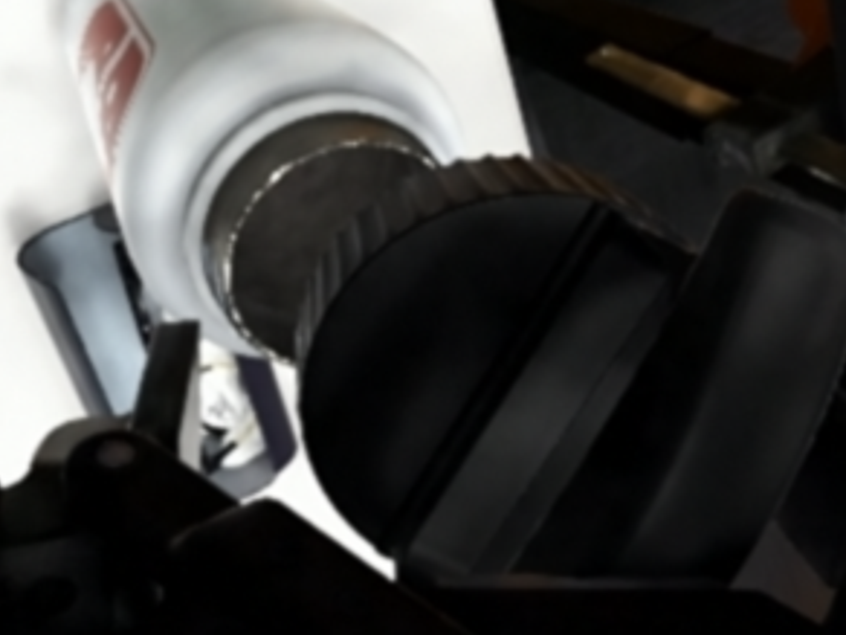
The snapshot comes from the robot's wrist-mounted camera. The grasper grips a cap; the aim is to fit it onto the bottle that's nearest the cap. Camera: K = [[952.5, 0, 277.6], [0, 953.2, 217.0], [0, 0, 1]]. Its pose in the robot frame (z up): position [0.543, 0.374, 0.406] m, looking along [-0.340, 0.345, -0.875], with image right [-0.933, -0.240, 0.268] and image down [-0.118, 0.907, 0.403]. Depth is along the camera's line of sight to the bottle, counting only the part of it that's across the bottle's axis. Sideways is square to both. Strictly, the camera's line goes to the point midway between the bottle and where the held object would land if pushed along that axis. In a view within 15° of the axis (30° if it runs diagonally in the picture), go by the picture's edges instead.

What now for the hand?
Tilt the cap's back end 9° to the right and 14° away from the viewer, pivoting on its leading end. Move the cap 11.7 mm to the left. Then slide it straight on.

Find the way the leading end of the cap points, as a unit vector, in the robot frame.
[-0.28, 0.03, -0.96]

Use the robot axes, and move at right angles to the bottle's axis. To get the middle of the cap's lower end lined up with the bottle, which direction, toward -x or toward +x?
+x

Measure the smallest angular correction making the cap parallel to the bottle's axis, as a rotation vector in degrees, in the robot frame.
[-2, -16, 0]

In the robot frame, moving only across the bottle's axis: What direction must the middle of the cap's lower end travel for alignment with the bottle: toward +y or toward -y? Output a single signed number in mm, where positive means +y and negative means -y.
9.4
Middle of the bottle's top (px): (349, 263)
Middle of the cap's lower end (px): (490, 339)
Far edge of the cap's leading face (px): (589, 474)
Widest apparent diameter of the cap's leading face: 394 px
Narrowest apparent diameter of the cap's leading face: 347 px
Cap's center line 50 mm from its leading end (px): (575, 516)
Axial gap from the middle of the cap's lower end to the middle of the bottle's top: 47.6 mm
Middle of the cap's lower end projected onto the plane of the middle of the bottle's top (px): (390, 227)
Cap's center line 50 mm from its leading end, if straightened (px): (669, 538)
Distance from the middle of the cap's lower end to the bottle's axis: 11.7 mm
